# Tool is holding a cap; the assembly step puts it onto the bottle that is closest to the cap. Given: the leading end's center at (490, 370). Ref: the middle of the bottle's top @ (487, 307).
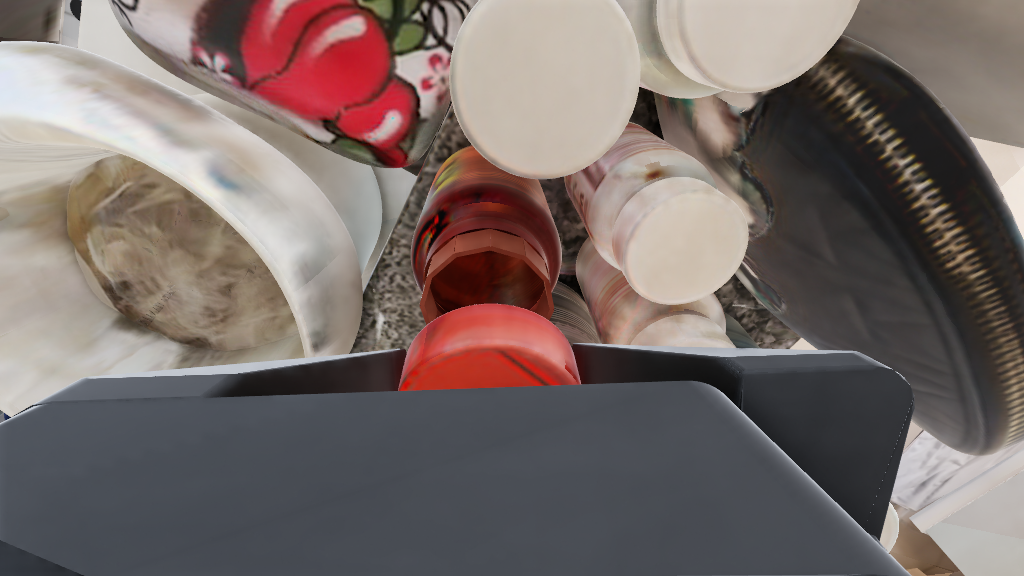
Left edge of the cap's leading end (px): (404, 372)
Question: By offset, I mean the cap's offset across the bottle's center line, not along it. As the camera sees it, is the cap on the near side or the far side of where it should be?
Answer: the far side
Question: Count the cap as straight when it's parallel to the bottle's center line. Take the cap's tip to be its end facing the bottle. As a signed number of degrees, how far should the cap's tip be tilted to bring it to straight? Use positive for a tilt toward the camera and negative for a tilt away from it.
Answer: -3°
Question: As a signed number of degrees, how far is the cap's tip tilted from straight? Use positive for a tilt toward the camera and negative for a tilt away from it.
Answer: +3°
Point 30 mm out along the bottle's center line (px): (487, 372)
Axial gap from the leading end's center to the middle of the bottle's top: 19.9 mm
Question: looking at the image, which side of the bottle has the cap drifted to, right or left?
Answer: right
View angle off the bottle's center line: 32°
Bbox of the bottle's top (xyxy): [420, 247, 553, 359]
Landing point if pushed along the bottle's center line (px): (490, 329)
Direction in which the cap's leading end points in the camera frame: [-0.05, -0.55, 0.83]
